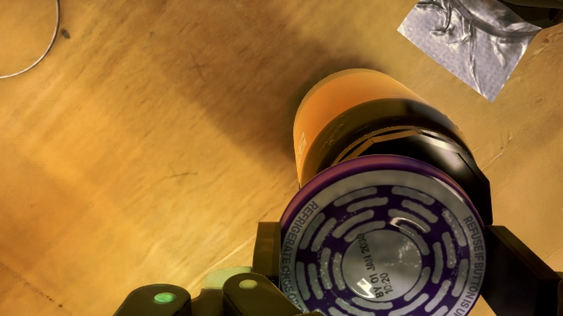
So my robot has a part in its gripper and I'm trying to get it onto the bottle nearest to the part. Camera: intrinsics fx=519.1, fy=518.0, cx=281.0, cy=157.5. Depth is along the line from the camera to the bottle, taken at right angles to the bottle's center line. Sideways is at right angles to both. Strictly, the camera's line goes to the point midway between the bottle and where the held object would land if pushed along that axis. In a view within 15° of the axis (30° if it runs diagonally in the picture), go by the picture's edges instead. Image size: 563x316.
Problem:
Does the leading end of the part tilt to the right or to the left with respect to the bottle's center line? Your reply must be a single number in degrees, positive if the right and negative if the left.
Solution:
0
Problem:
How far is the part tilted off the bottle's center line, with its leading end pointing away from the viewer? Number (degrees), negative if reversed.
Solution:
1
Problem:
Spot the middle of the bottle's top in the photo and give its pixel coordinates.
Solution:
[408, 217]
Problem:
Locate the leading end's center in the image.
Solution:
[377, 254]
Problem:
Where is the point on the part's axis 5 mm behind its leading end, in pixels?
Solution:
[379, 261]
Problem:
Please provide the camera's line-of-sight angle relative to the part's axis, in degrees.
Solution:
28
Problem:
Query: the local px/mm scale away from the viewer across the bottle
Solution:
2.6
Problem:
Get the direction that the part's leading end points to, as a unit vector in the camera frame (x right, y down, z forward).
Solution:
[0.00, -0.28, 0.96]
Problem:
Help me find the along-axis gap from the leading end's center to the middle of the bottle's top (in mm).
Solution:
16
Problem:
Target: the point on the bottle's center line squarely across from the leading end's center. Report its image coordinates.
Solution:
[420, 238]
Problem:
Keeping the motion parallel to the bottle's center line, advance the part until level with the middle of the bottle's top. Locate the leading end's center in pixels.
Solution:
[368, 232]
